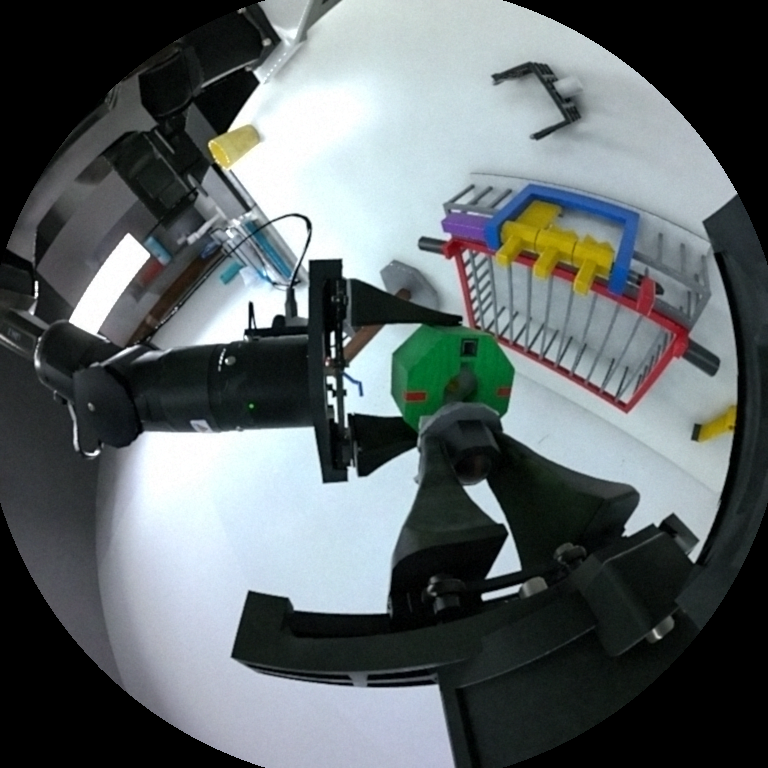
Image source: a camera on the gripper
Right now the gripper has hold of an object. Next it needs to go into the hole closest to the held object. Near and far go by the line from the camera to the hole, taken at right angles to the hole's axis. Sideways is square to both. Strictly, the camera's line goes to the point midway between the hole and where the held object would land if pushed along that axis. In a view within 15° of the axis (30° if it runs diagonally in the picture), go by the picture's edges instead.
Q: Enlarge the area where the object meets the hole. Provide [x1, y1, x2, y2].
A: [330, 300, 540, 510]
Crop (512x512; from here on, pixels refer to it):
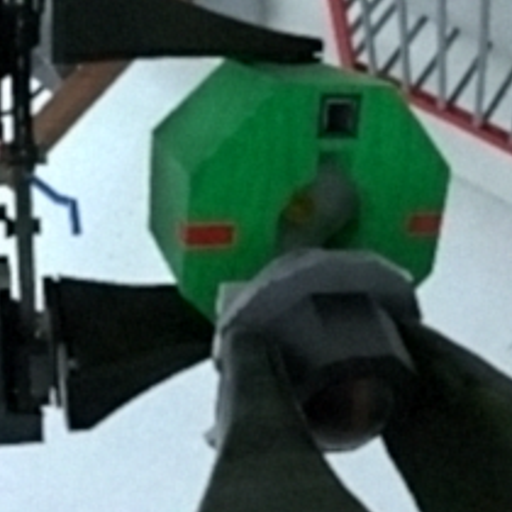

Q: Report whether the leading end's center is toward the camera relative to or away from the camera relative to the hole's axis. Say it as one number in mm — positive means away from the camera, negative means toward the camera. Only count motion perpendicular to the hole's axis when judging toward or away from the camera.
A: -4

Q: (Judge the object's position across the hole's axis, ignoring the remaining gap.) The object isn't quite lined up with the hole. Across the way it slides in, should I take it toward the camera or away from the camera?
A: away
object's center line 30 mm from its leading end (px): (342, 401)
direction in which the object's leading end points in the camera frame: [-0.06, -0.54, 0.84]
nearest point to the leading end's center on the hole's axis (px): (356, 256)

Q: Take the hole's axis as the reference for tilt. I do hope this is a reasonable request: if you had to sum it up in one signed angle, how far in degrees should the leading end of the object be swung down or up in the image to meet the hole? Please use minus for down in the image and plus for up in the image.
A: -14°
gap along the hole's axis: 15 mm
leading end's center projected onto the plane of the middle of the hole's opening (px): (274, 260)
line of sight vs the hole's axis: 34°

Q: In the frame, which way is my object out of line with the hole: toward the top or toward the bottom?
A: bottom

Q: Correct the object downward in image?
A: No
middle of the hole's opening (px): (325, 229)
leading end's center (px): (301, 290)
